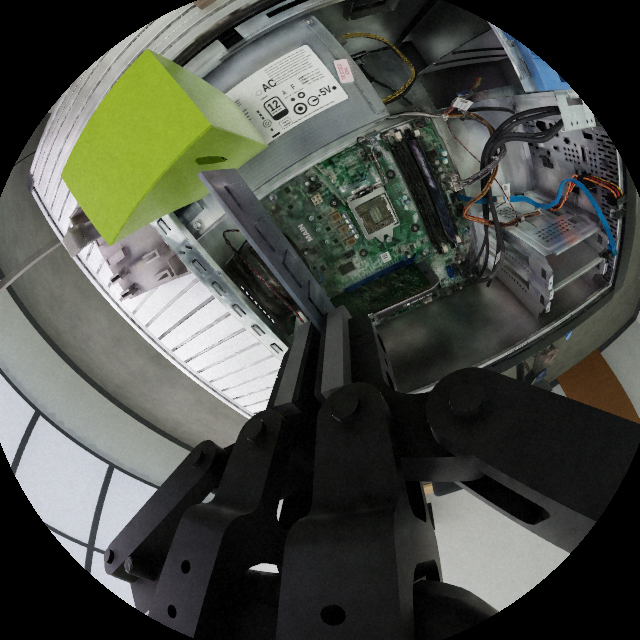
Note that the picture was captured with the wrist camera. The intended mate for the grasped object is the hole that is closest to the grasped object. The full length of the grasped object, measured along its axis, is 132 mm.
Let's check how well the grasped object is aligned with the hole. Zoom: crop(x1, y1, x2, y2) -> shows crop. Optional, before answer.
crop(130, 60, 400, 330)
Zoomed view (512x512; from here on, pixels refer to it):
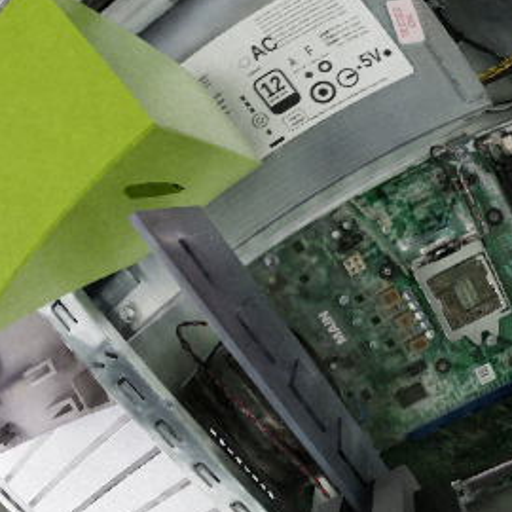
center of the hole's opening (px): [157, 190]
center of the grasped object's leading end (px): [169, 209]
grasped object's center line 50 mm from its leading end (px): [343, 444]
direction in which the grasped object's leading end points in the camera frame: [-0.51, -0.67, -0.54]
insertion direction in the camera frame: [-0.52, -0.67, -0.53]
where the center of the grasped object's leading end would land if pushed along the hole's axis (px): [139, 171]
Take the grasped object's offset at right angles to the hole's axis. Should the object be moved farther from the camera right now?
Yes
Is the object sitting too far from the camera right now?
No
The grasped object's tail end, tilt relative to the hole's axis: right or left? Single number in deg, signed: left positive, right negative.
+1
